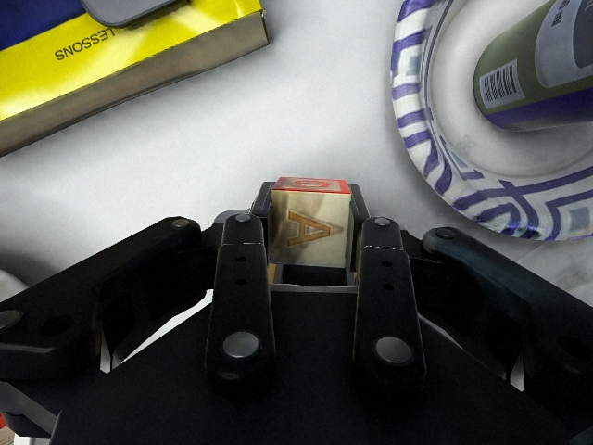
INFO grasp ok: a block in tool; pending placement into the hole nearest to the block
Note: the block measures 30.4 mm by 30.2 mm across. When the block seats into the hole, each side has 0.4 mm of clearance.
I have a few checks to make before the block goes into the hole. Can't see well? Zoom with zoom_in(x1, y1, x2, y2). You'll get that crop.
zoom_in(210, 170, 400, 360)
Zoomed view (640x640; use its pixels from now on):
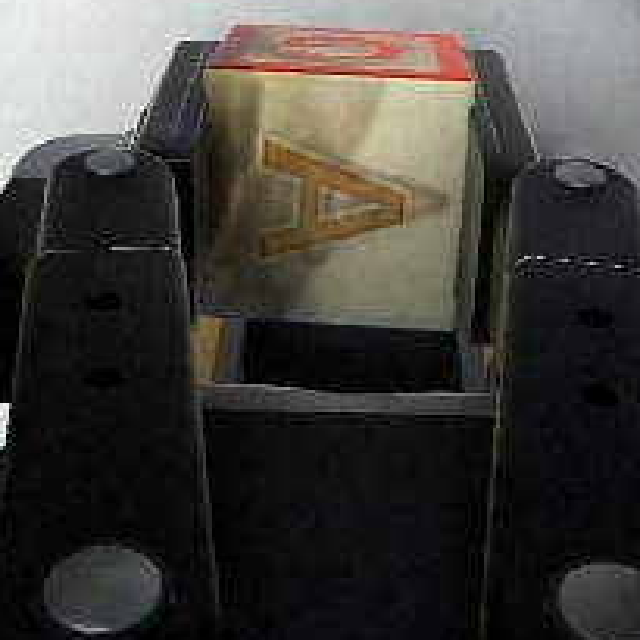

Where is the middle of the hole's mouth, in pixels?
[350, 390]

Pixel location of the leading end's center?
[329, 279]

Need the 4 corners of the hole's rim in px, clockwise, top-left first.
[245, 311], [457, 325], [474, 483], [224, 466]

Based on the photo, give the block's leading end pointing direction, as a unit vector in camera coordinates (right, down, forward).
[-0.04, 0.96, 0.29]

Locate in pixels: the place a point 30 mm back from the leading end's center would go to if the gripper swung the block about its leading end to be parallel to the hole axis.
[344, 73]

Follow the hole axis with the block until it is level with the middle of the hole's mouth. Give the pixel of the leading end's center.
[322, 377]

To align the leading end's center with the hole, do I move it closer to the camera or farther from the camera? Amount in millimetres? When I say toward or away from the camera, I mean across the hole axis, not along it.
Closer, 2 mm

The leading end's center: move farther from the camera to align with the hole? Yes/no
No

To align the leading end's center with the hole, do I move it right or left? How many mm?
Right, 4 mm

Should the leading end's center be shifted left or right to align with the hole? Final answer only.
Right

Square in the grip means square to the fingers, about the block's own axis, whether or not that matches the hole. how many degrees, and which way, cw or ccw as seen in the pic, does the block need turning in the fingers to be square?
2° ccw

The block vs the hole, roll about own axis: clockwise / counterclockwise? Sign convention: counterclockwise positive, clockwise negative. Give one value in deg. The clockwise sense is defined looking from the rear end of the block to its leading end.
-1

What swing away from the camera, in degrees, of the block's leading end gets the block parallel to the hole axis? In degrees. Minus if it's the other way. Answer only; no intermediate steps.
+15

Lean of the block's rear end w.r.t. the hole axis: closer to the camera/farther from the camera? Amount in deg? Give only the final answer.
Farther, 15 deg
